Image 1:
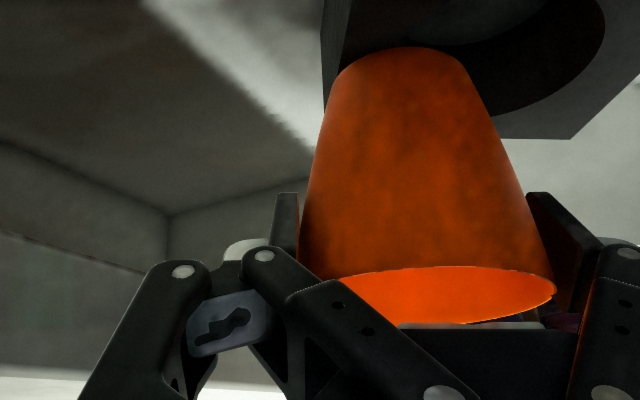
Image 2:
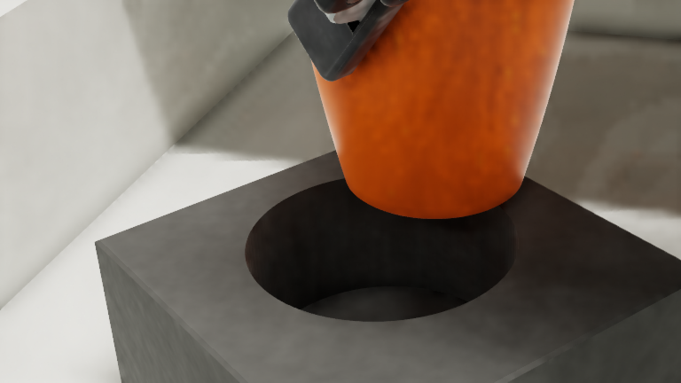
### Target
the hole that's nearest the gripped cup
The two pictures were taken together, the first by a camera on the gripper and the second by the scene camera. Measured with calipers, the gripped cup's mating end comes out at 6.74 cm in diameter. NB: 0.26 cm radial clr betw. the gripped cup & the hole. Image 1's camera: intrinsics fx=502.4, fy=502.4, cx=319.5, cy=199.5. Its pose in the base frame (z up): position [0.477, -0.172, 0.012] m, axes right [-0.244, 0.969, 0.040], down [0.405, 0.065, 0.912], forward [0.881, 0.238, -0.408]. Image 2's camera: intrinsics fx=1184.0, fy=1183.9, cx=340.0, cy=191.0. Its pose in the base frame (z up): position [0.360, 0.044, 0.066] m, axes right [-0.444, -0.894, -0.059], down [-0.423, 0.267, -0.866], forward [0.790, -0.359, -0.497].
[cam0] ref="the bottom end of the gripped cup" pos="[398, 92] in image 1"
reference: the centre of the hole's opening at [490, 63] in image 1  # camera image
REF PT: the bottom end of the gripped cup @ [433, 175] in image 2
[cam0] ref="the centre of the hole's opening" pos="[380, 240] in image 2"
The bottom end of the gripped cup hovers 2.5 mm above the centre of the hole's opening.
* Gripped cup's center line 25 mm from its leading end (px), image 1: [403, 150]
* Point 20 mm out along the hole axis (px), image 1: [501, 110]
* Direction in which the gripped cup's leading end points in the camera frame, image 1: [-0.01, -0.91, 0.42]
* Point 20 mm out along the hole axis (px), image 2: [377, 175]
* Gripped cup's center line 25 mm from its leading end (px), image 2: [434, 96]
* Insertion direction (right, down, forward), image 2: [0.06, 0.87, 0.50]
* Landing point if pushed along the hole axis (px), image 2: [433, 183]
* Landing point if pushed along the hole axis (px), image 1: [397, 86]
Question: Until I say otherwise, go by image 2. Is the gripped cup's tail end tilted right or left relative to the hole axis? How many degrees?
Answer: 1.6° right
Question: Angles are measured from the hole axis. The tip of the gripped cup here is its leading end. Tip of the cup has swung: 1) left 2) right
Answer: 1
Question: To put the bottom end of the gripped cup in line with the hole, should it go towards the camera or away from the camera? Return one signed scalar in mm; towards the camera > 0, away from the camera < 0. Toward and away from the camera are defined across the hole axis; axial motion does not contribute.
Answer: 29.7
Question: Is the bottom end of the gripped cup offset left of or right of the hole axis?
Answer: Right
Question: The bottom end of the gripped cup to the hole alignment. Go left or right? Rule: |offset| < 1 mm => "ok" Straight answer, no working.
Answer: Left
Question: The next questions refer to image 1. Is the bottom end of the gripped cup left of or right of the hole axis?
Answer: Left
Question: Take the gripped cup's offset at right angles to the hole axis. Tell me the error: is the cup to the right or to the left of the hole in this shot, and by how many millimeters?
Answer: To the left, 33.3 millimeters
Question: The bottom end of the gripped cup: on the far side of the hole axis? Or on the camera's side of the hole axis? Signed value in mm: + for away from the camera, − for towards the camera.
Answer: 1.4
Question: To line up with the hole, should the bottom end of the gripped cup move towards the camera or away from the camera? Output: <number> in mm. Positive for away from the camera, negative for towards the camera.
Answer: -1.4
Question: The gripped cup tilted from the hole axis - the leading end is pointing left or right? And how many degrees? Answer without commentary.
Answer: 1.2° right
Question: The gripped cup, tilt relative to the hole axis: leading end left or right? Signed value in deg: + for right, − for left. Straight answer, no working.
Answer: 1.2
